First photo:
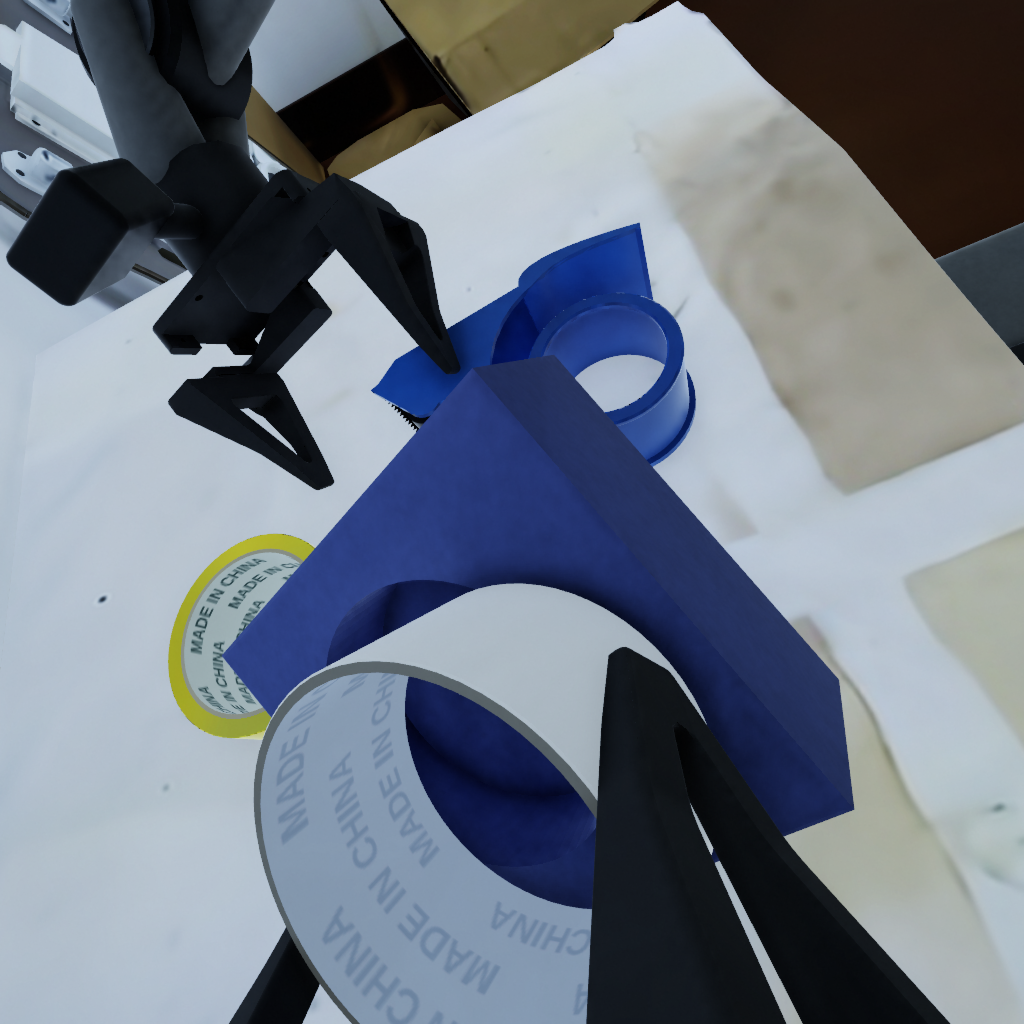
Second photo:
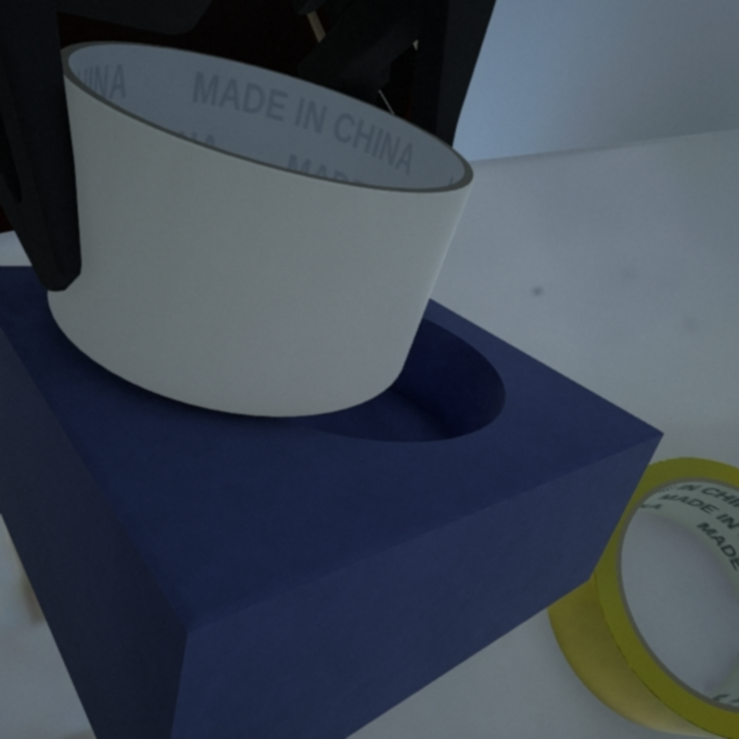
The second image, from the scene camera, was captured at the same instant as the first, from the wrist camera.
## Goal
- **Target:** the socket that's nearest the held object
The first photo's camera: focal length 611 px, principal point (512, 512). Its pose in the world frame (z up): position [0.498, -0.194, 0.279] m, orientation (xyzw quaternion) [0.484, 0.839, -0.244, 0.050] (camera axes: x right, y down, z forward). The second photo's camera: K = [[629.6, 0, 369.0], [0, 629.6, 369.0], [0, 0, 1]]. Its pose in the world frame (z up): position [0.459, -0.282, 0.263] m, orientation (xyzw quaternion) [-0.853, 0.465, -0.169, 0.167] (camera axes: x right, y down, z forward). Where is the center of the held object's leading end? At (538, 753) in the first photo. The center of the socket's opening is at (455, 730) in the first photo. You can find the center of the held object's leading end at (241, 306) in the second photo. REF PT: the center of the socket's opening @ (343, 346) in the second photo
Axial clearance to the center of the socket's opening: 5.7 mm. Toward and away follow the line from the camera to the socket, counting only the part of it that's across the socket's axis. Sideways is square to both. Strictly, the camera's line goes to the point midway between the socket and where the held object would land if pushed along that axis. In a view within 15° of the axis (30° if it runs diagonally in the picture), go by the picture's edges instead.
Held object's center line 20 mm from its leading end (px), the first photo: (496, 804)
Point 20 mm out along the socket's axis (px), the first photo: (412, 782)
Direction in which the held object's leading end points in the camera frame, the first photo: [0.46, -0.16, 0.87]
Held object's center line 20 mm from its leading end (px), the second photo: (257, 227)
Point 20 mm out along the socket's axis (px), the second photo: (361, 269)
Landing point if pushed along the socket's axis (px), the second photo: (237, 328)
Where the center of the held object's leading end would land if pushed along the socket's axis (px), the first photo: (547, 738)

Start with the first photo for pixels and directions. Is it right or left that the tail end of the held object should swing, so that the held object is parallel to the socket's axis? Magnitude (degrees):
6.3° right

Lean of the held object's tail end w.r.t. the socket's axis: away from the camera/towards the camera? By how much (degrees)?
3.9° towards

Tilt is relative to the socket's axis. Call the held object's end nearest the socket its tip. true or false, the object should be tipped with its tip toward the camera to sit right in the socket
true

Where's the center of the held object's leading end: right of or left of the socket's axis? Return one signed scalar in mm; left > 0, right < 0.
-19

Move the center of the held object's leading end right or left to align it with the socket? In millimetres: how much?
19 mm left

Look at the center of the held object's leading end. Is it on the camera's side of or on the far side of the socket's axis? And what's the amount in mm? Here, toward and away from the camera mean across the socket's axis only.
17 mm to the camera's side

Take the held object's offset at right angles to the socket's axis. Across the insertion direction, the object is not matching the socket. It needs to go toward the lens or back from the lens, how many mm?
Back from the lens, 17 mm.

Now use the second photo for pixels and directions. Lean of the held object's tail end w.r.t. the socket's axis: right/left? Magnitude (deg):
2.9° right

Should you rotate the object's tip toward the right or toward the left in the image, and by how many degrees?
Toward the right, 2.9°
